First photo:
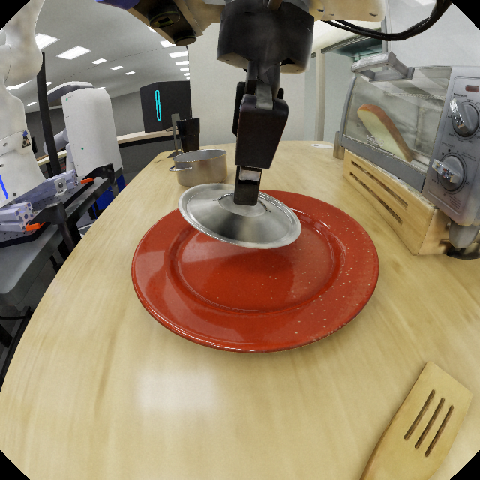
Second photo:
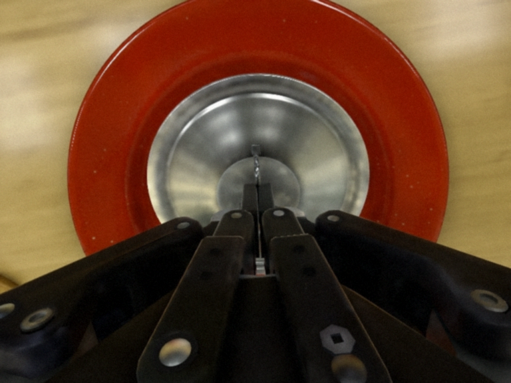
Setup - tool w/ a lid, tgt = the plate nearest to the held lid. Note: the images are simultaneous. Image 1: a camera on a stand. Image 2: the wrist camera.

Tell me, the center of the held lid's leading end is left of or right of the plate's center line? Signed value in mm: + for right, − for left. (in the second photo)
-0.2
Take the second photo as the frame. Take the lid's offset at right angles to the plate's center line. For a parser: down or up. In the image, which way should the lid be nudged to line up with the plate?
down
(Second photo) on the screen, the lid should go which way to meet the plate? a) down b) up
a
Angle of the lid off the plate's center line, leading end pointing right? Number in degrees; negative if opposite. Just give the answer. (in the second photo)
-1
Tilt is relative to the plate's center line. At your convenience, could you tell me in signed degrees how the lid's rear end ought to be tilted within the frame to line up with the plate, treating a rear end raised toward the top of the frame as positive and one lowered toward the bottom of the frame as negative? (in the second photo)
+16°
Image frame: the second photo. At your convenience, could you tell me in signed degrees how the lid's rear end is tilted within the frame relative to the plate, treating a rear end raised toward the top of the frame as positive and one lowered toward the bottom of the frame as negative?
-16°
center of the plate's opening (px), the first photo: (254, 234)
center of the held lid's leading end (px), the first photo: (240, 212)
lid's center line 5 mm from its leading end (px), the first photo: (241, 208)
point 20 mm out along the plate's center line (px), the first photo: (253, 217)
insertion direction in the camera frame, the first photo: [0.06, 0.82, 0.56]
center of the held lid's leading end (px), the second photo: (257, 188)
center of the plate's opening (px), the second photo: (257, 200)
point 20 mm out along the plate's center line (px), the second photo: (258, 208)
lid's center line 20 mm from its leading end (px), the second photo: (258, 206)
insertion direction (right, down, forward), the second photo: [0.01, -0.19, 0.98]
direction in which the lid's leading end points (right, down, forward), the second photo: [-0.01, -0.46, 0.89]
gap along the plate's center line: 25.3 mm
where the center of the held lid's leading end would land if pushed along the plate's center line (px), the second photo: (257, 181)
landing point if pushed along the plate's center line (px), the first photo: (241, 234)
